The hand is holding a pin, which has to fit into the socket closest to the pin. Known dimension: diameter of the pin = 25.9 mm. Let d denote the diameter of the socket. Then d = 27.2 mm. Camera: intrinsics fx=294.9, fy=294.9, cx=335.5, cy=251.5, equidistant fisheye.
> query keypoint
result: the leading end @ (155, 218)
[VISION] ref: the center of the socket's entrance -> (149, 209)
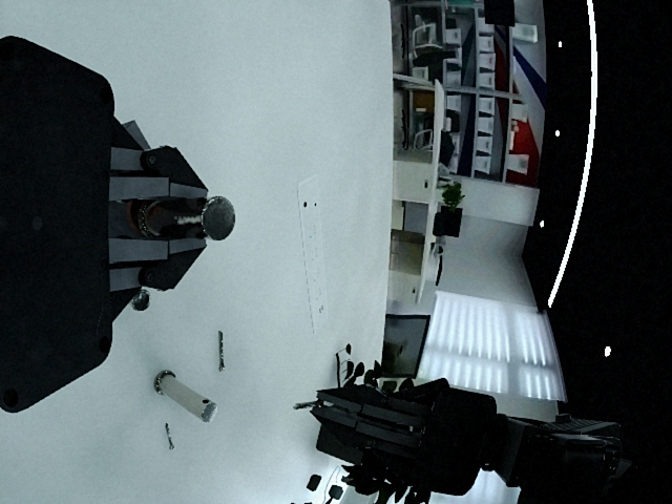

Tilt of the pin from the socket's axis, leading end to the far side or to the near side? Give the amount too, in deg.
Far side, 7°
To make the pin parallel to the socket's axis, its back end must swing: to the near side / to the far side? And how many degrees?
Far side, 7°
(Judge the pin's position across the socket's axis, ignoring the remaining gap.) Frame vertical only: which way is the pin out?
Toward the bottom
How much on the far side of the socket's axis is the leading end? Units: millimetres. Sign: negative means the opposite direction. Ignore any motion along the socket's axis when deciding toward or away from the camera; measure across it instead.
3.5
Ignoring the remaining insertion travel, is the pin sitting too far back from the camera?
Yes.
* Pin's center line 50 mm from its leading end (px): (200, 218)
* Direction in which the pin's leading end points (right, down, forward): [-0.87, -0.09, 0.48]
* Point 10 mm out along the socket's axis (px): (157, 210)
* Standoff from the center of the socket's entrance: 3.6 mm
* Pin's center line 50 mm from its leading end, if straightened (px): (209, 227)
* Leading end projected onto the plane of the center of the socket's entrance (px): (152, 217)
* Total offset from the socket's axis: 5.8 mm
